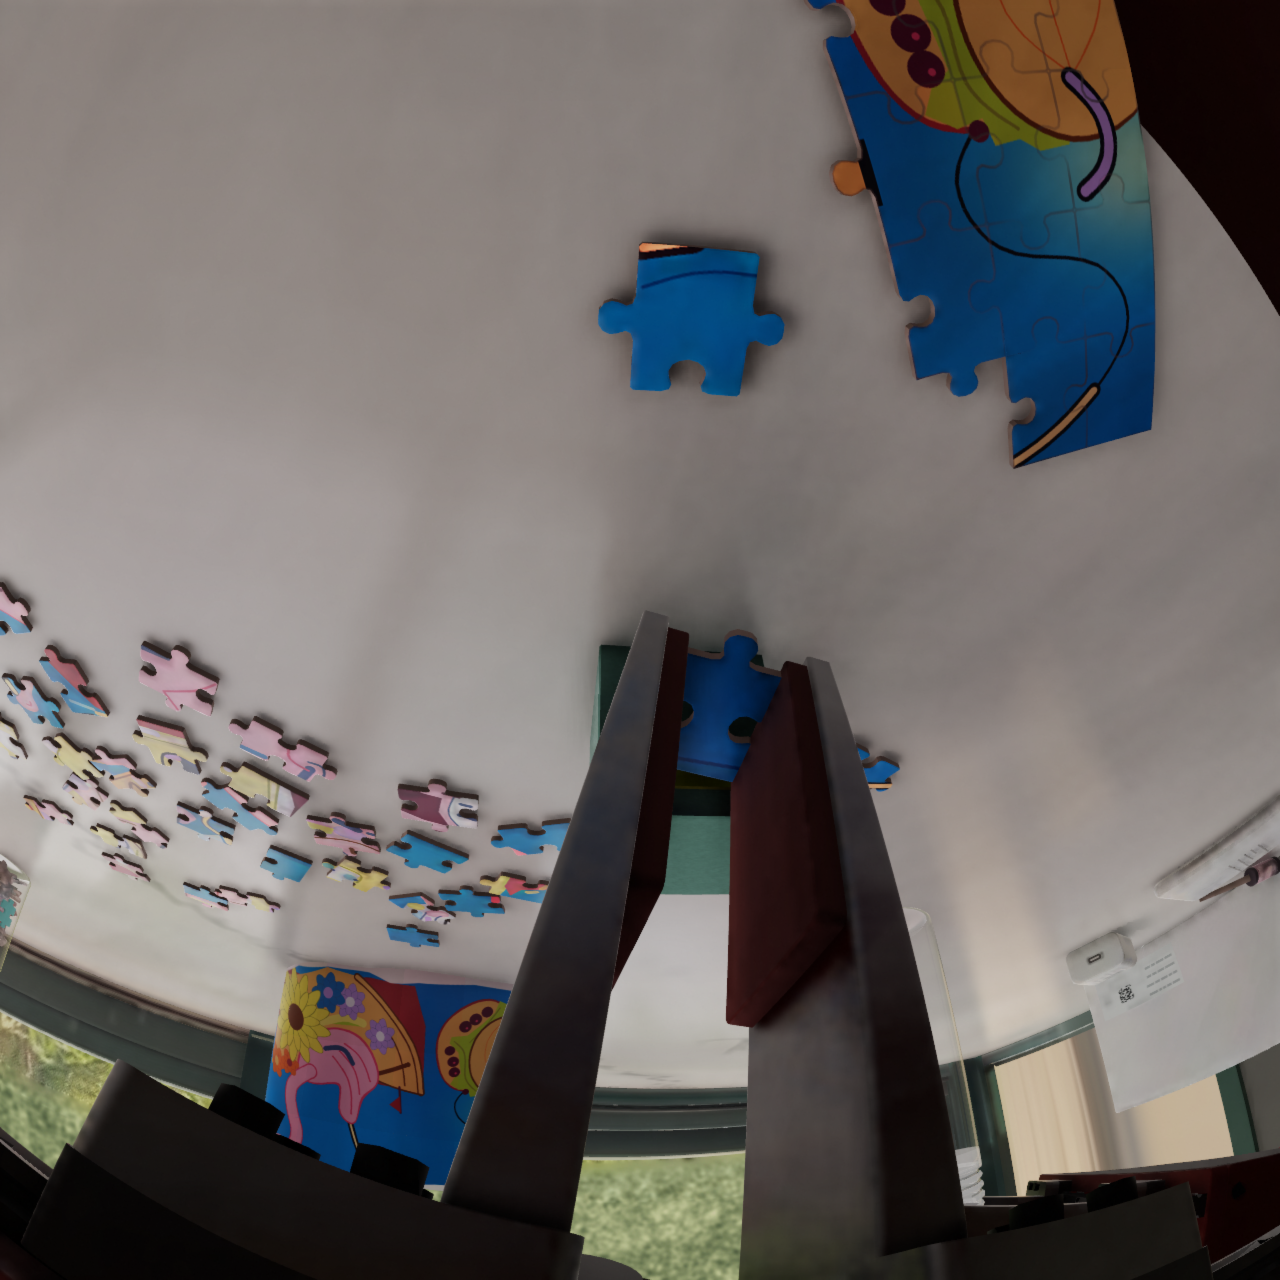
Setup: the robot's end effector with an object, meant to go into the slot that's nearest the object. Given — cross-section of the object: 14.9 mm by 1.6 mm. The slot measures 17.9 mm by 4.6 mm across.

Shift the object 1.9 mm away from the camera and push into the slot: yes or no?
No. Swing the object's rear end 4 degrees left and 12 degrees toward the camera, pivoting on its leading end. Roll it 9 degrees counterclockwise, as seen from its rear end. Then make that move, and slide it straight in.
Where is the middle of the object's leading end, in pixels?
(690, 769)
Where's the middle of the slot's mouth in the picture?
(689, 773)
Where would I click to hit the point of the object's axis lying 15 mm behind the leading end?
(721, 692)
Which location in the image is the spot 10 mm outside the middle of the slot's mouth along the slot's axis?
(701, 735)
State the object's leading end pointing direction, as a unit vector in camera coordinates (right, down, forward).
[-0.24, 0.81, 0.53]
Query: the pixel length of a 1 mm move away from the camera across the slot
5.2
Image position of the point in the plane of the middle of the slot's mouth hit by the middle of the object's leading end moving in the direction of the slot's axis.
(686, 783)
